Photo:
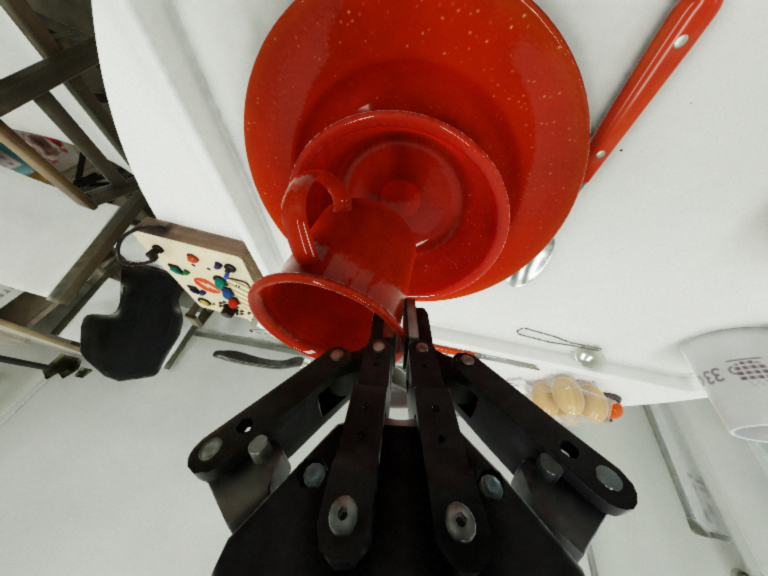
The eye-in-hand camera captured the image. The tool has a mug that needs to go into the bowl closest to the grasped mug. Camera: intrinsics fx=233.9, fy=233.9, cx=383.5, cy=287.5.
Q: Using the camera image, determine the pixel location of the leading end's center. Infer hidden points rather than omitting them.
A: (366, 244)
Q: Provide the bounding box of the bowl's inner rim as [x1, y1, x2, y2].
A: [293, 122, 502, 298]
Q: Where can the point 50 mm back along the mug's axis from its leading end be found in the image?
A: (345, 291)
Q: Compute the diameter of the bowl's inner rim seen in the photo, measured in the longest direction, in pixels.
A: 213 px
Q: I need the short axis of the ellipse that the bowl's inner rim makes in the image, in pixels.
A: 172 px
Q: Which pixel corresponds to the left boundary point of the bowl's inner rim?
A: (292, 206)
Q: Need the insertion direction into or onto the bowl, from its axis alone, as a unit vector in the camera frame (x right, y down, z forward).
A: [0.20, -0.78, 0.60]
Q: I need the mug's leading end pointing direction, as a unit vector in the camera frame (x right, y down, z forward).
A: [0.23, -0.74, 0.64]
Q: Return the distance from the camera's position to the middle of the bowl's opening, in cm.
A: 18.6 cm
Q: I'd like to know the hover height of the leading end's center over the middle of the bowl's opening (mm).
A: 6 mm
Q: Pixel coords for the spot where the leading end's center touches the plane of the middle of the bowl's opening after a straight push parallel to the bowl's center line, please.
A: (368, 239)
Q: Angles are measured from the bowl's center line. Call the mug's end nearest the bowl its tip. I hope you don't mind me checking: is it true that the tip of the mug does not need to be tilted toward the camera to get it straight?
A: No
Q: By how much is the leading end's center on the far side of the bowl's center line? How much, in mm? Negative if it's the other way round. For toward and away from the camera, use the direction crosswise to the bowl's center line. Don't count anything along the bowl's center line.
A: 7
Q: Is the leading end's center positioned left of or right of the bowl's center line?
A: left
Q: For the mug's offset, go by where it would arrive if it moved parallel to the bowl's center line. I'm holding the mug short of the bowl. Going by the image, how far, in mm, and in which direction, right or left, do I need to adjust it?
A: 17 mm, right
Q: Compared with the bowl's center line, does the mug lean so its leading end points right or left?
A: right
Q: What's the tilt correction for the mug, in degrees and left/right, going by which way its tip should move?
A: 2.6° left
